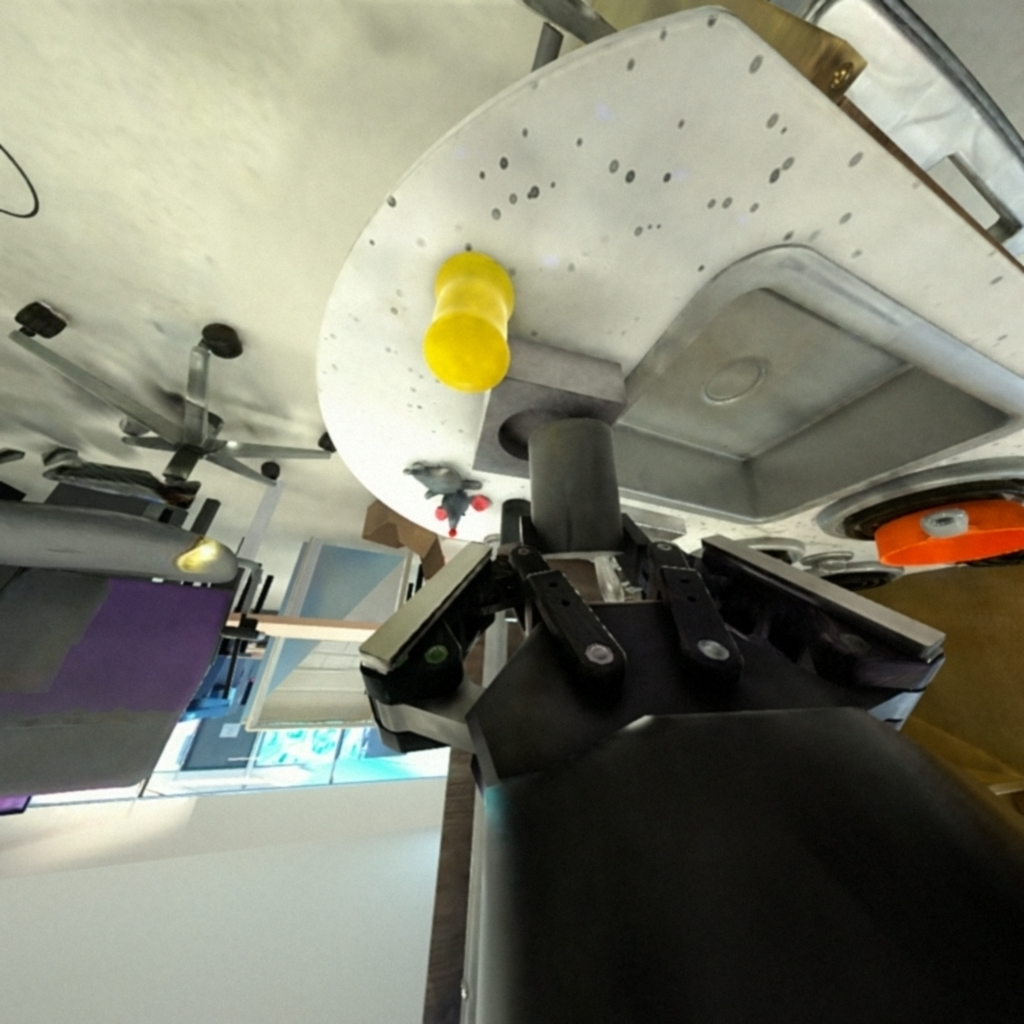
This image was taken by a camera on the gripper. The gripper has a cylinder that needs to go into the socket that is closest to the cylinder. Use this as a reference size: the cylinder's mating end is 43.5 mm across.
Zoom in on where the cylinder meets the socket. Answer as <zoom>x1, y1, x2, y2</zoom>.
<zoom>430, 380, 740, 690</zoom>
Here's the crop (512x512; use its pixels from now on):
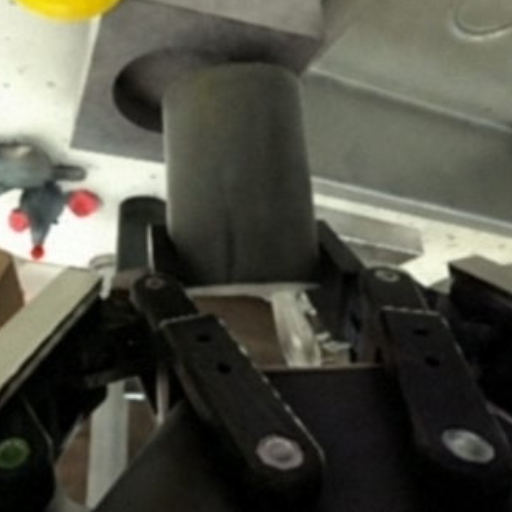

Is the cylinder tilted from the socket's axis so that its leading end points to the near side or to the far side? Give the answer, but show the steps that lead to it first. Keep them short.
If it were straight, the cylinder would be seen about 51° from end-on
It's seen about 65° from end-on
Its rear end leans 65 - 51 = 14° to the far side, so its leading end points to the near side
Answer: near side

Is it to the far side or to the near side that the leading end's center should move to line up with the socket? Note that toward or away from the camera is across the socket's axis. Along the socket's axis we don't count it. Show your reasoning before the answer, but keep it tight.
Leading end at [230, 96], socket at [178, 95]
Gap along the axis ≈ 7.7 mm
Pushed straight in, it lands at [229, 77]
Its miss has a component of 15.4 px to the near side
Scale that way ≈ 2.0 px/mm
Offset = 15.4 / 2.0 = 7.7 mm
Answer: far side

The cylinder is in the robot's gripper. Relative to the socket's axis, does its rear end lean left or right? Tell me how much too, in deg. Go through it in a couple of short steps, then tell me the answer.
Leading end at [230, 96]
50 mm back along its center line: [242, 250]
If it were straight, that would be at [238, 238]
The difference has a component of 5.9 px right
At about 3.54 px/mm, that's 5.9 / 3.54 = 1.7 mm
Its rear end leans asin(1.7 / 50) = 2° that way, so its leading end points left
Answer: right, 2 deg

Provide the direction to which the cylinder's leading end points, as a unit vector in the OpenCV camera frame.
[-0.03, -0.98, 0.21]

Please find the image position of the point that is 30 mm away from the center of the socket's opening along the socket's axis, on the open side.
[179, 170]

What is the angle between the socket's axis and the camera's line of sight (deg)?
50 deg

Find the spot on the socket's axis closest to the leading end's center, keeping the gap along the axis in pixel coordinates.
[178, 113]
